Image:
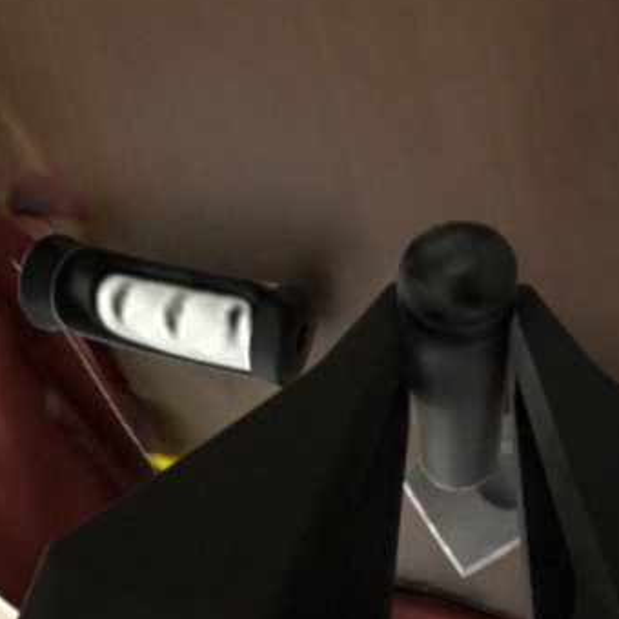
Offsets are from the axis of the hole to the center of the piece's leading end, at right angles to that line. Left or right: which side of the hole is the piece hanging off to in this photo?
left
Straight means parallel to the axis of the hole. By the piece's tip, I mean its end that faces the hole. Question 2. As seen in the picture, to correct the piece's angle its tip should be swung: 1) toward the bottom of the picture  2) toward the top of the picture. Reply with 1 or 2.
2
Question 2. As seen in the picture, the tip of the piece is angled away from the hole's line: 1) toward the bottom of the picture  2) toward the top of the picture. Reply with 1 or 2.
1
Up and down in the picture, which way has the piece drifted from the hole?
Down
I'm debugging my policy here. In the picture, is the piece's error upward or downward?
Downward
